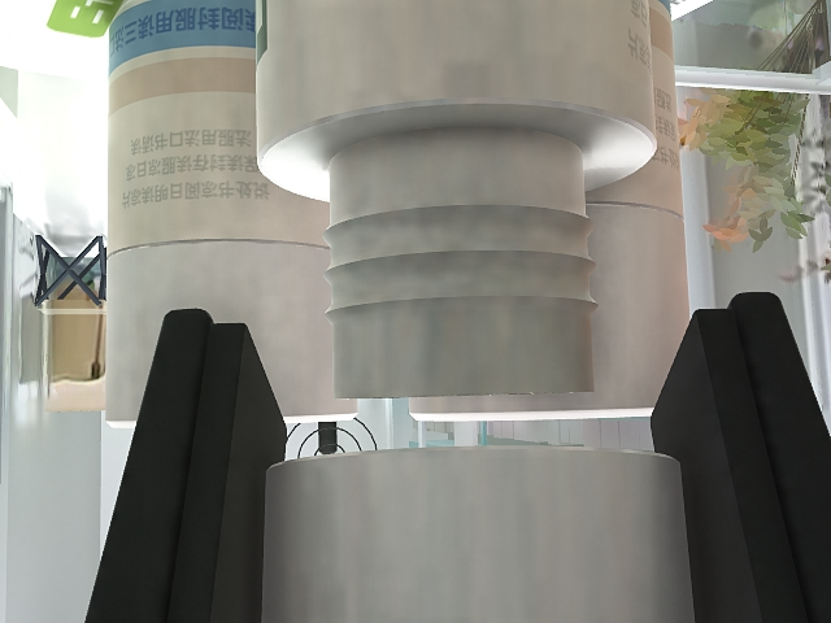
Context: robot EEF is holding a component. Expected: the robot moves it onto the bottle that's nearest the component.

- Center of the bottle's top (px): [463, 395]
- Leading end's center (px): [470, 468]
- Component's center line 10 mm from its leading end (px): [473, 572]
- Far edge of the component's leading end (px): [470, 482]
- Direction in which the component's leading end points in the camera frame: [-0.01, -0.96, 0.26]
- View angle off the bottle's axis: 90°
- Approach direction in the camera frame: [-0.03, -0.99, 0.10]
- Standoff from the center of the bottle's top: 7.2 mm
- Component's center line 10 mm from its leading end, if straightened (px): [473, 570]
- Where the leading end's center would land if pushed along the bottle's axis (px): [467, 395]
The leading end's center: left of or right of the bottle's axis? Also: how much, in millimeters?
0.4 mm right
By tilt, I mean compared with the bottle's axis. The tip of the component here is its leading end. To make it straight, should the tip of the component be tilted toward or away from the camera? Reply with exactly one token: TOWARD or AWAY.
TOWARD
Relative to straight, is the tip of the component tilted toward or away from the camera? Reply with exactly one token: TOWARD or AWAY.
AWAY
